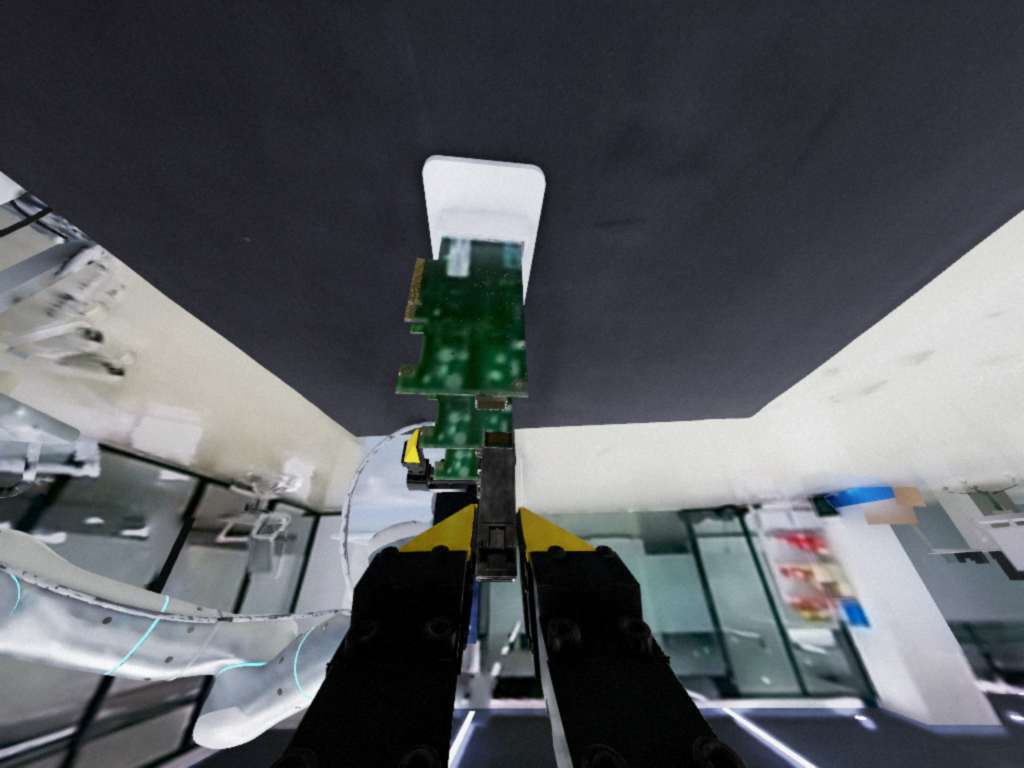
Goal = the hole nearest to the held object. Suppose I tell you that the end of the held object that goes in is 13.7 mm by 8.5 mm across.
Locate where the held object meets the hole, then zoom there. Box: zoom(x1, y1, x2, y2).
zoom(410, 350, 620, 560)
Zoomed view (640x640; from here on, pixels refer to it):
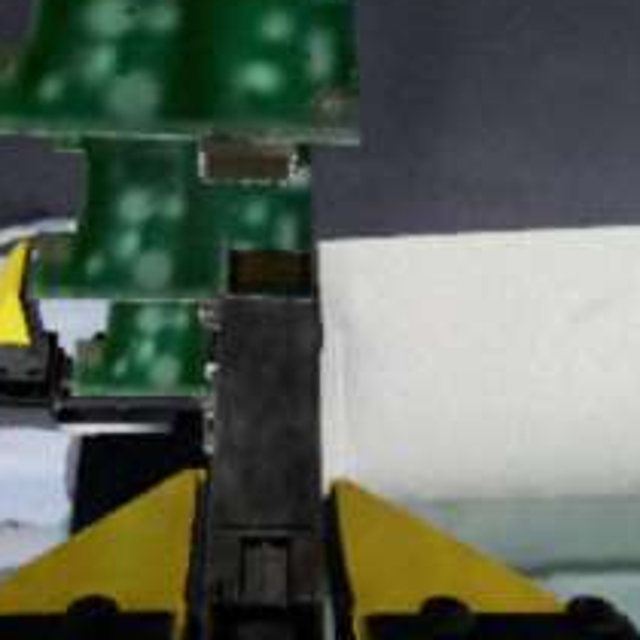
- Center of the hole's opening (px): (247, 167)
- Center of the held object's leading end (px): (269, 244)
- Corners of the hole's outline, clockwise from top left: (204, 151), (292, 154), (288, 181), (204, 179)
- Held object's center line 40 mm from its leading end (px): (264, 538)
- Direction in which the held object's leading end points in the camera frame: [-0.01, -0.80, 0.60]
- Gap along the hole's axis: 17.7 mm
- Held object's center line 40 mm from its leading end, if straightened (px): (268, 544)

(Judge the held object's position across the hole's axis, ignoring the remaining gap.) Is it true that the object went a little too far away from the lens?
No

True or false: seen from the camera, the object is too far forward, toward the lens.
True

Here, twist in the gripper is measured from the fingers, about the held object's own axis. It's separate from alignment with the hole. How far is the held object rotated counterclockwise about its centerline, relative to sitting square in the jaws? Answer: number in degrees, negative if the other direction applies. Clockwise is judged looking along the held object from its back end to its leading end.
-1.6

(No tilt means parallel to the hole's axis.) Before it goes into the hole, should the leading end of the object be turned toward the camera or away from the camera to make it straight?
toward

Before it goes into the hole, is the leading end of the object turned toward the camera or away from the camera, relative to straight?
away

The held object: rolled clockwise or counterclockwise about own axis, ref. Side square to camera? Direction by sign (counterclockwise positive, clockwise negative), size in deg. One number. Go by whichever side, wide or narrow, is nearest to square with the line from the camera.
-2.9
